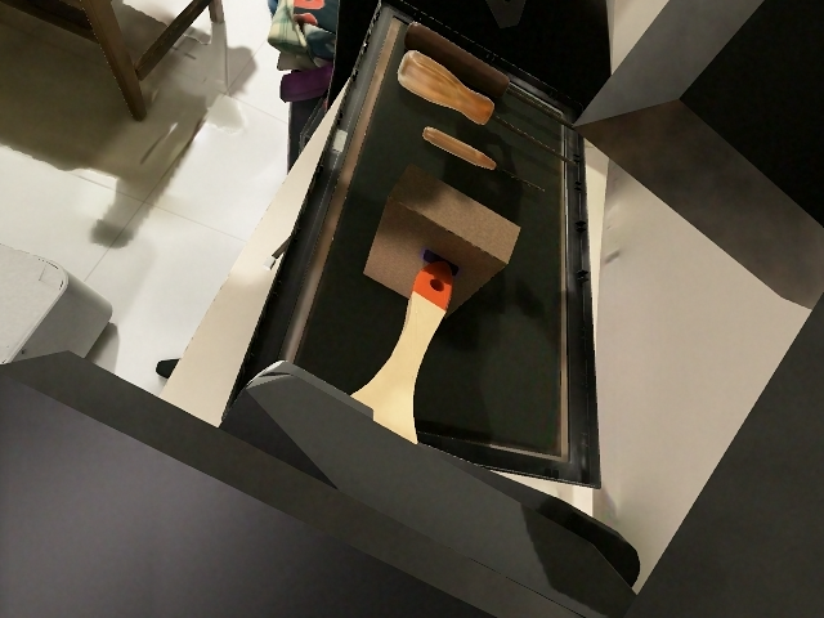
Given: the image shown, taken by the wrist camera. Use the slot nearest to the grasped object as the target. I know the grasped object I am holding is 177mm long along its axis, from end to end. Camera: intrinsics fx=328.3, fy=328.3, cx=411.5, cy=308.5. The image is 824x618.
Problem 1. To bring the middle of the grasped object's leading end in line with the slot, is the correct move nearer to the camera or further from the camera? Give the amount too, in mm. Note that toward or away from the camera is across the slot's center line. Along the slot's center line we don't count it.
further, 1 mm
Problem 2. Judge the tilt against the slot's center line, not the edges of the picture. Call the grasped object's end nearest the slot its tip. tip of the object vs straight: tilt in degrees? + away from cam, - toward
+13°
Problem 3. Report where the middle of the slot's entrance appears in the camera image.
(440, 263)
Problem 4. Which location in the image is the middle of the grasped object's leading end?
(444, 265)
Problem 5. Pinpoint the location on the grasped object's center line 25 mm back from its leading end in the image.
(431, 292)
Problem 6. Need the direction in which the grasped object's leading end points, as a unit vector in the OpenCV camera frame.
[0.36, -0.69, 0.63]
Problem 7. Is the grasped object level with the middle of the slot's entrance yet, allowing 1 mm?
yes
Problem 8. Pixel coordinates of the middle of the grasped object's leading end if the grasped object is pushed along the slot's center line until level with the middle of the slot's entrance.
(444, 264)
